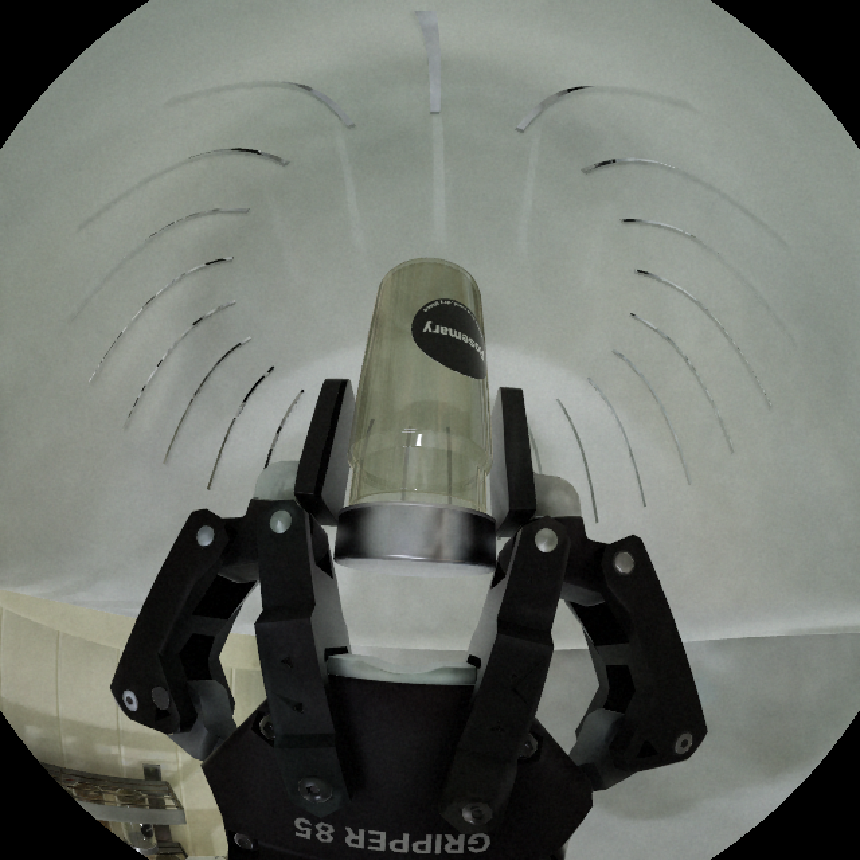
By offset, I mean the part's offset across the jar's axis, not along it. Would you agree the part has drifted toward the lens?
No
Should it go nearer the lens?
Yes
